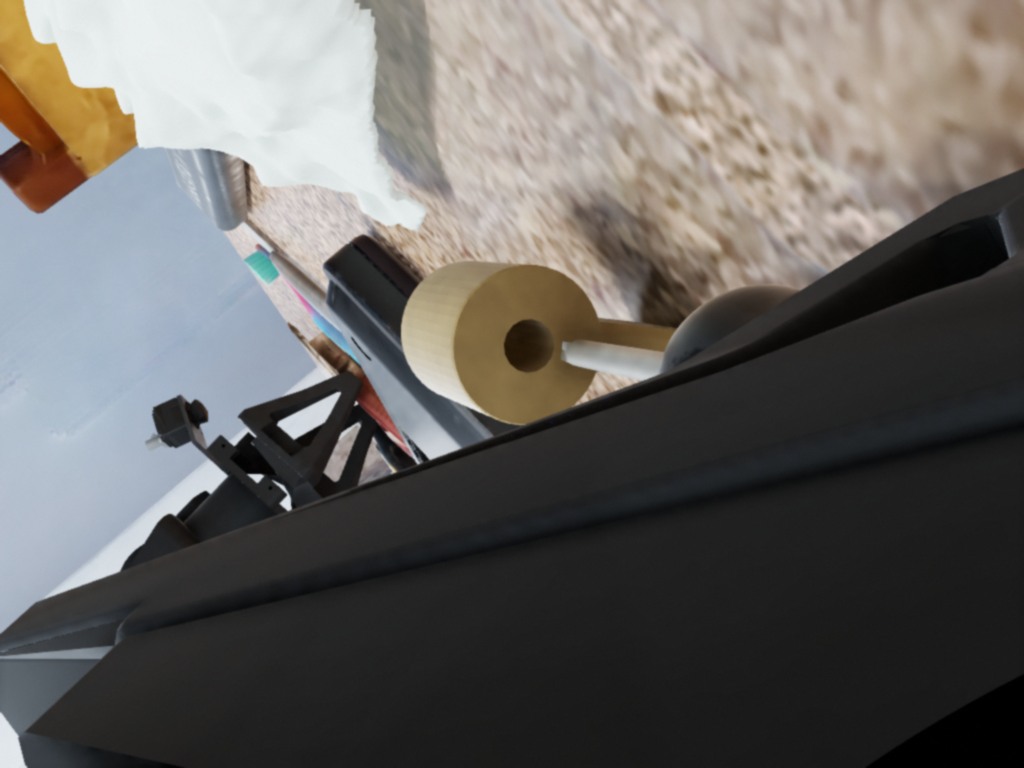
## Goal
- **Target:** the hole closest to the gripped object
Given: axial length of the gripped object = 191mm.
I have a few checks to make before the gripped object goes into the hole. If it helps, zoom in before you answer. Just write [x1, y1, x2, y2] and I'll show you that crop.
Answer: [440, 250, 650, 460]
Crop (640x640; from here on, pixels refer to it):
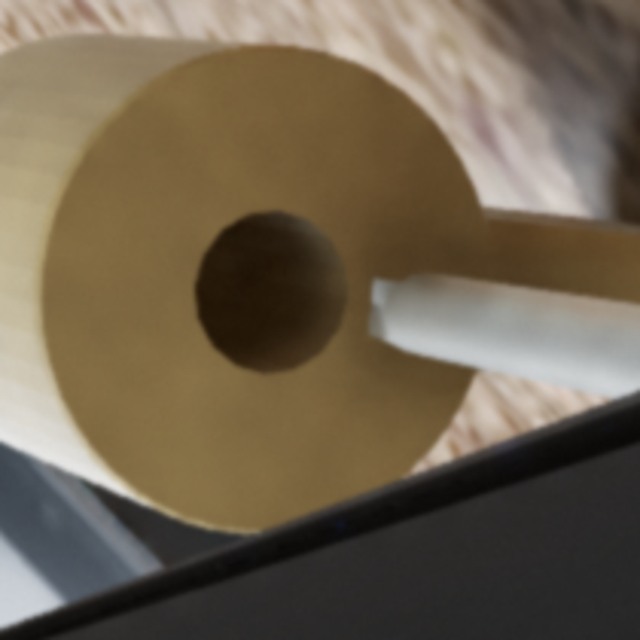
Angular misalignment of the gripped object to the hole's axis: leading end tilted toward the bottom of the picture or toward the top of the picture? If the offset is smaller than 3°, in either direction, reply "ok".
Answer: ok
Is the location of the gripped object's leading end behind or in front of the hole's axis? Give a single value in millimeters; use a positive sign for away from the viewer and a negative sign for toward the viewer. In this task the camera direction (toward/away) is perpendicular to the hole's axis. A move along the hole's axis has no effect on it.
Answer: 6.6
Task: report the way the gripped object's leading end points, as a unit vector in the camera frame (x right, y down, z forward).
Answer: [-0.24, -0.08, 0.97]
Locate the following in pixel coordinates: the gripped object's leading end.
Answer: [378, 305]
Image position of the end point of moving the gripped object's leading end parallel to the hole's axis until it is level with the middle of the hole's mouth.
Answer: [367, 302]
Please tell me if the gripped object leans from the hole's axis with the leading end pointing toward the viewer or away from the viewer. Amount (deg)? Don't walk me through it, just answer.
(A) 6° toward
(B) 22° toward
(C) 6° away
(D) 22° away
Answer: C
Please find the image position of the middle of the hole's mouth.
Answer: [271, 292]
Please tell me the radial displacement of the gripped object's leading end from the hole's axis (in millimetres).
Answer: 6.6
